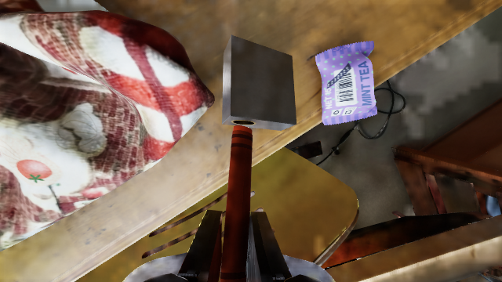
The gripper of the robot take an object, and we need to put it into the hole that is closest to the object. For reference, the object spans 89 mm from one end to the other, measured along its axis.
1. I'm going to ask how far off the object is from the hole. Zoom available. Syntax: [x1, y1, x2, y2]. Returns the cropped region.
[180, 90, 310, 220]
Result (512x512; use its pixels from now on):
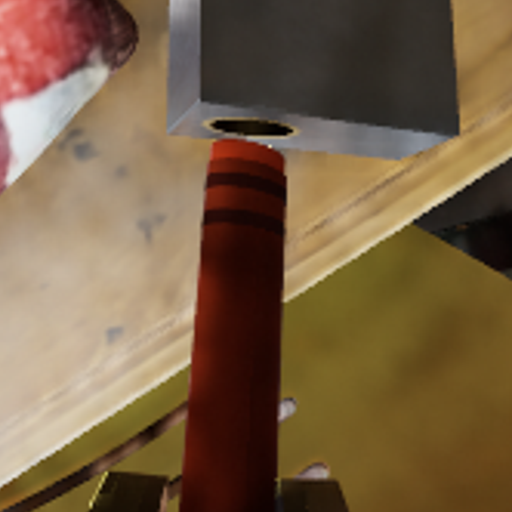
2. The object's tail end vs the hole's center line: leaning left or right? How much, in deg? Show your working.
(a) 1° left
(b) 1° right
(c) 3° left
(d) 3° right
Leading end at (248, 150)
30 mm back along its center line: (236, 366)
If it were straight, that would be at (249, 368)
The difference has a component of 12.2 px left
At about 7.79 px/mm, that's 12.2 / 7.79 = 1.6 mm
Its tail end leans asin(1.6 / 30) = 3° that way, so its leading end points right
=> c
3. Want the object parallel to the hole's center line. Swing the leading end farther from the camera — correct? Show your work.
If it were straight, the object would be seen about 75° from end-on
It's seen about 64° from end-on
Its tail end leans 75 - 64 = 11° closer to the camera, so its leading end points farther from the camera
=> no
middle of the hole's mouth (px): (252, 128)
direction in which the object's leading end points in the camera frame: [0.03, -0.92, 0.38]
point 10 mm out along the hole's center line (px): (252, 194)
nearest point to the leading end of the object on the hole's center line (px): (252, 156)
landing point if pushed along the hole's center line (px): (248, 121)
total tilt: 12°
